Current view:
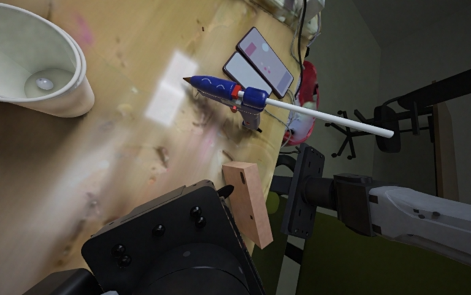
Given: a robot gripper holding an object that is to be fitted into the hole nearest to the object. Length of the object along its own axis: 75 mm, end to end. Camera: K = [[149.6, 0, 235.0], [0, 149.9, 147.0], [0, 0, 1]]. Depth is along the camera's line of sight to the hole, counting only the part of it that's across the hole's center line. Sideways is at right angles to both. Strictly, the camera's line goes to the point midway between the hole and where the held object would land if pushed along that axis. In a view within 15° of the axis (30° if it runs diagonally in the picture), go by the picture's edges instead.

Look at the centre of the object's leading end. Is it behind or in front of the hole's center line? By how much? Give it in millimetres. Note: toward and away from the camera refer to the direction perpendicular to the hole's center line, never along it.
Hard to tell from this view: probably between 1 mm behind and 14 mm behind. I'd look again from closer, or from another side.
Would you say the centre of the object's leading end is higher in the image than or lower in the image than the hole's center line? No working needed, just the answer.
Lower
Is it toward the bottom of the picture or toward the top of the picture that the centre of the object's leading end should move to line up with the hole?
Up
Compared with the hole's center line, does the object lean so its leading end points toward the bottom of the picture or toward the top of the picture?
Up
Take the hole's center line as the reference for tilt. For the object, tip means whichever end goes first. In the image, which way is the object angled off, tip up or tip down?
Tip up
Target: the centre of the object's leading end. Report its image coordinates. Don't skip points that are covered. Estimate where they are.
(233, 186)
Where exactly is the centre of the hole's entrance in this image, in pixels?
(242, 178)
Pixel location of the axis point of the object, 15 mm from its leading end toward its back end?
(224, 192)
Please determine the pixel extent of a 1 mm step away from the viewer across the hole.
0.3
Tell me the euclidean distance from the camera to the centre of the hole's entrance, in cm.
21.1 cm
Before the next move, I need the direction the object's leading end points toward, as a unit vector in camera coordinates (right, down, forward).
[0.76, -0.37, 0.53]
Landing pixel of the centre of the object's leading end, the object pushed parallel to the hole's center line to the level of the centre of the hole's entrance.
(242, 182)
